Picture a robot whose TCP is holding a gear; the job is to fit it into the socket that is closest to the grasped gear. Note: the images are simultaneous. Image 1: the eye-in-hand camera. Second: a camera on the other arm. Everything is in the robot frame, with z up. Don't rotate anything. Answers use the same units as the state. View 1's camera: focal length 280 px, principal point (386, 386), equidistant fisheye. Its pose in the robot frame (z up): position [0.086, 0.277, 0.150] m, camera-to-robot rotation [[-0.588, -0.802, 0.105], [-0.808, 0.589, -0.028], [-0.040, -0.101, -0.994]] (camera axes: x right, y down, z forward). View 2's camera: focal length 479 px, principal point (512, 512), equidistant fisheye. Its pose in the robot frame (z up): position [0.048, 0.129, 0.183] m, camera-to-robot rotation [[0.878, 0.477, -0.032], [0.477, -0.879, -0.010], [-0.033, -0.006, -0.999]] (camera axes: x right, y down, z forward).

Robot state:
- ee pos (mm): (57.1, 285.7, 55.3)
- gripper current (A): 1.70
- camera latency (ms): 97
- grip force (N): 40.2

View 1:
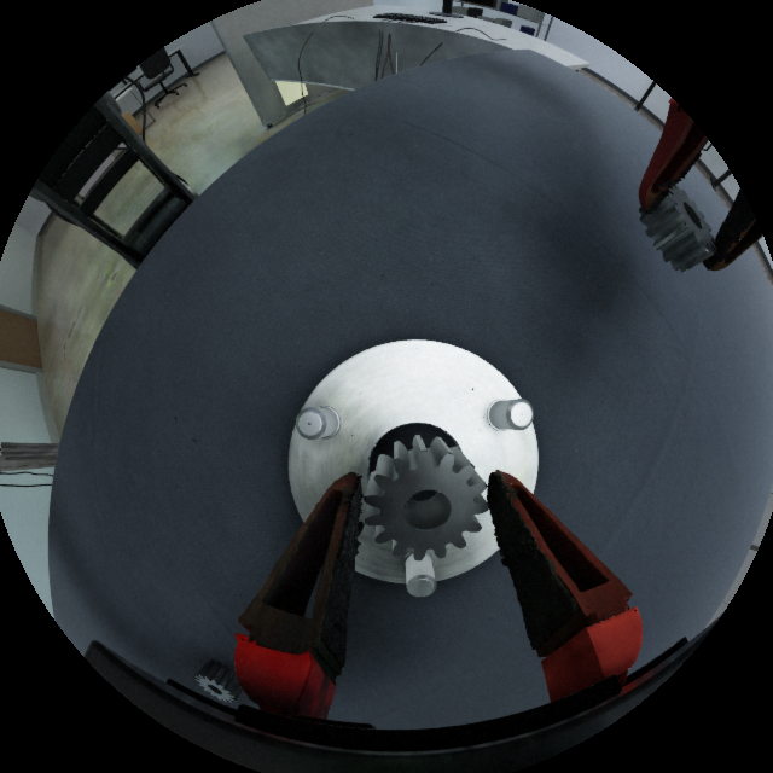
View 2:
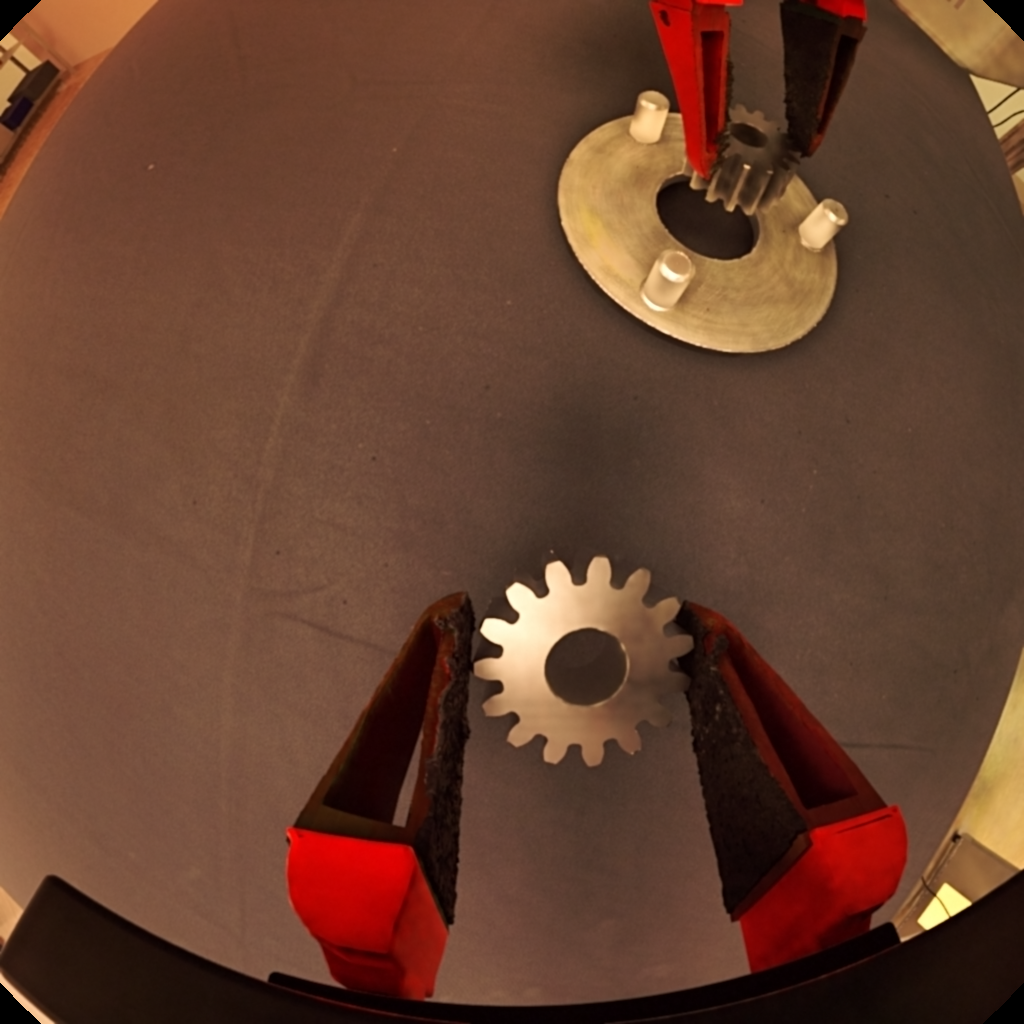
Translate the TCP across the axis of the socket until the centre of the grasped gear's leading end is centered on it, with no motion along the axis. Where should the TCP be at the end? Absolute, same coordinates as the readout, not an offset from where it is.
(56.6, 285.9, 55.3)
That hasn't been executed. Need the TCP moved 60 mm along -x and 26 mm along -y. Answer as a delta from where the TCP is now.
(-60.0, -26.0, 0.0)
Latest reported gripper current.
1.70 A
